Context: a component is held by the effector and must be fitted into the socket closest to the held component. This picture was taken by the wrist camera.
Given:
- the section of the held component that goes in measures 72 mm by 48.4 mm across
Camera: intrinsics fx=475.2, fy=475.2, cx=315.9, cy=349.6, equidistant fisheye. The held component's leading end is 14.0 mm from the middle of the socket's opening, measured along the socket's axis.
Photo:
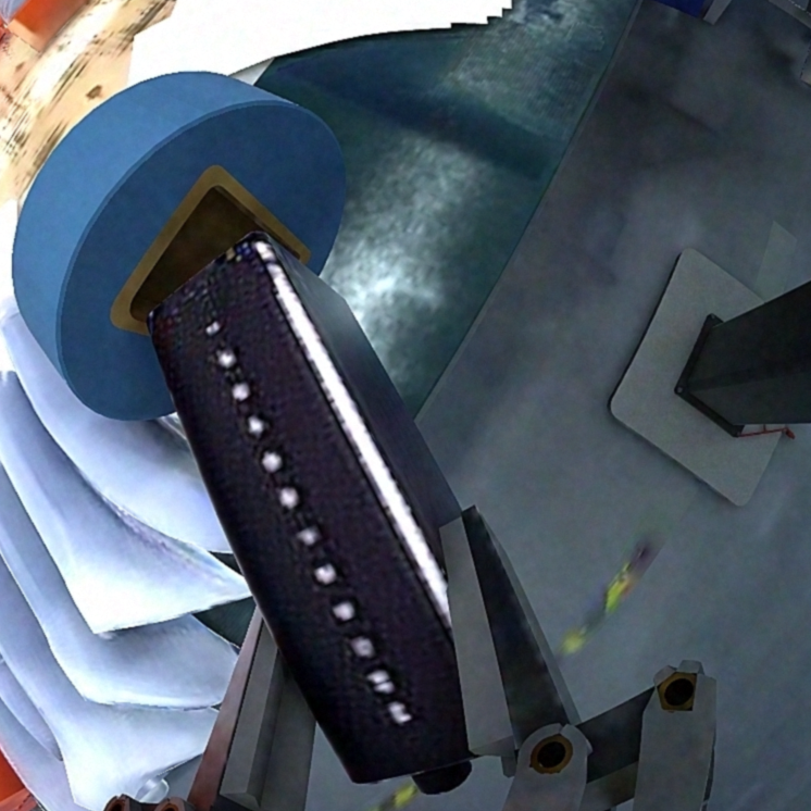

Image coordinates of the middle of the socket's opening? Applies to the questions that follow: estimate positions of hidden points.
(226, 280)

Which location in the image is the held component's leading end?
(253, 306)

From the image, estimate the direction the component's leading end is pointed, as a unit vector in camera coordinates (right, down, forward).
[-0.43, -0.82, 0.38]

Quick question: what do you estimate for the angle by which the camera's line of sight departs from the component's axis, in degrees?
59.9

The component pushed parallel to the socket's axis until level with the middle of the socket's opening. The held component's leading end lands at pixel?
(228, 285)

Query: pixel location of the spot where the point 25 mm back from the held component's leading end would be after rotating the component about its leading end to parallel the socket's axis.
(305, 347)

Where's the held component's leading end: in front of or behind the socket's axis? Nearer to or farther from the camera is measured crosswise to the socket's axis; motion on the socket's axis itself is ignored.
Behind

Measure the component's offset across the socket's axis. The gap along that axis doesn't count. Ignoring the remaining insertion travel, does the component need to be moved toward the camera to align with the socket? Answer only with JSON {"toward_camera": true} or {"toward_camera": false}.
{"toward_camera": true}

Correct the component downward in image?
No

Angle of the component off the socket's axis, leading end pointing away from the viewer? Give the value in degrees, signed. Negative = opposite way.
3.5

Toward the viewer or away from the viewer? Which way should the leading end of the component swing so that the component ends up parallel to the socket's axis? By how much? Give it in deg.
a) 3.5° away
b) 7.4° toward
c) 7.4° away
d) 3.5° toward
d

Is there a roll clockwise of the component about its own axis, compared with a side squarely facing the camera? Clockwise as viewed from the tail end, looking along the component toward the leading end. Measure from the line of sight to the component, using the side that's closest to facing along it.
No

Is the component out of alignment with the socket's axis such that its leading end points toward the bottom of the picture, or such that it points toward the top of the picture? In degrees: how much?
22.0° up

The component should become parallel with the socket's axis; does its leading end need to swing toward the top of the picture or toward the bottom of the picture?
Down

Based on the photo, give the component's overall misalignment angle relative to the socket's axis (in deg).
22.3
